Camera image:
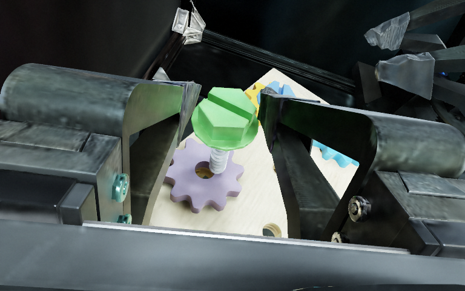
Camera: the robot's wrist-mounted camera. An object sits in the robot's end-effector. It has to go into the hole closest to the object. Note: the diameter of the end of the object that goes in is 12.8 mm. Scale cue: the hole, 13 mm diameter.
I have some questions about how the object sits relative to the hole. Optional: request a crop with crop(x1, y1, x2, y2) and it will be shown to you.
crop(180, 90, 280, 190)
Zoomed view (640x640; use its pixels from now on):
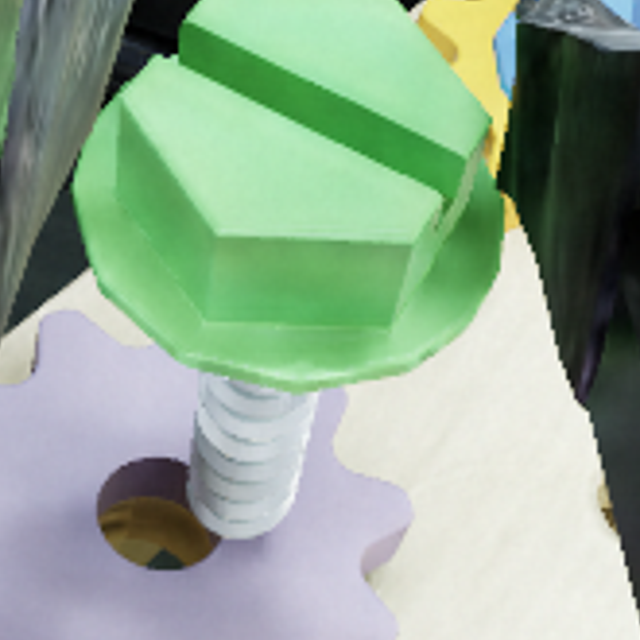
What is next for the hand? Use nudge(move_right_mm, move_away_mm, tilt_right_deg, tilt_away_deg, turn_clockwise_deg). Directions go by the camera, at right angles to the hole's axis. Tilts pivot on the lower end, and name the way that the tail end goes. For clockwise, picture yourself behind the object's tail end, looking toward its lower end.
nudge(-7.0, -3.2, 5, 5, 0)
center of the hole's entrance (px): [161, 511]
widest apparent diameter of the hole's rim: 131 px
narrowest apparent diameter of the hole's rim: 110 px
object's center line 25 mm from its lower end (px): [263, 364]
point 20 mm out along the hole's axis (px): [193, 405]
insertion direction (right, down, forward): [-0.23, 0.57, 0.79]
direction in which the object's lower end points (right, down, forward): [-0.13, 0.53, 0.84]
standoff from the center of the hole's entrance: 2.9 mm
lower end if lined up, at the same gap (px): [166, 497]
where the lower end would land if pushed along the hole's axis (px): [234, 507]
